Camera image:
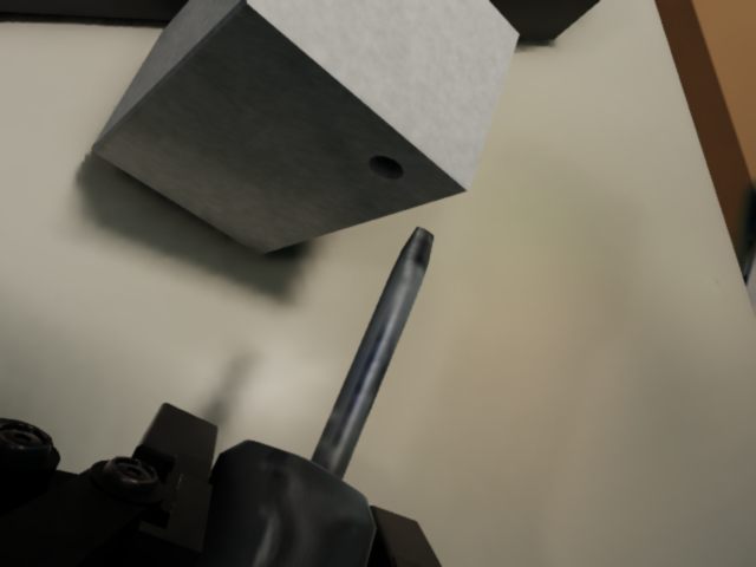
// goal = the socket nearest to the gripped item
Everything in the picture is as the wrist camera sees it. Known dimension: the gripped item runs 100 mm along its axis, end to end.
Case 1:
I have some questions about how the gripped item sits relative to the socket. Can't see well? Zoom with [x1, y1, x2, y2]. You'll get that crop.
[270, 90, 650, 470]
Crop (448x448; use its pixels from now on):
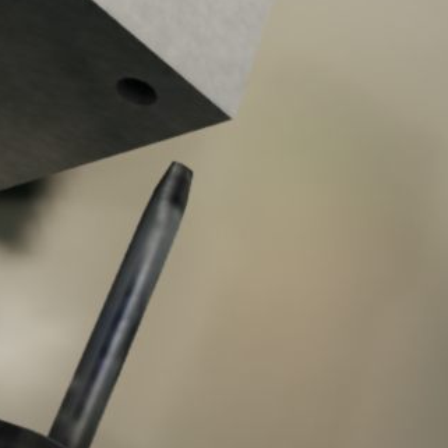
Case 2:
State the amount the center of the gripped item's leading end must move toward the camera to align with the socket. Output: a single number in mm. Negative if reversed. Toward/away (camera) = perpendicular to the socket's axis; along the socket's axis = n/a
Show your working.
Leading end at [183, 167], socket at [136, 91]
Gap along the axis ≈ 11.2 mm
Pushed straight in, it lands at [206, 100]
Its miss has a component of 15.4 px toward the camera
Scale that way ≈ 3.84 px/mm
Offset = 15.4 / 3.84 = 4.0 mm
=> -4.0
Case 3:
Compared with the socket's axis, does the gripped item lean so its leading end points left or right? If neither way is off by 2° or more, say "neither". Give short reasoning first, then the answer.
Leading end at [183, 167]
30 mm back along its center line: [95, 371]
If it were straight, that would be at [111, 377]
The difference has a component of 16.8 px left
At about 8.36 px/mm, that's 16.8 / 8.36 = 2.0 mm
Its back end leans asin(2.0 / 30) = 4° that way, so its leading end points right
=> Right
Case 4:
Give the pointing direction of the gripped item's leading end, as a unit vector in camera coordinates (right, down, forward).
[0.38, -0.85, 0.38]
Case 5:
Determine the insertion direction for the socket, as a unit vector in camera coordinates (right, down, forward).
[0.31, -0.87, 0.38]
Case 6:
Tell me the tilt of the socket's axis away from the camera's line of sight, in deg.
58°
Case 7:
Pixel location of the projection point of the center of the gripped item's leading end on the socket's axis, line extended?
[111, 156]
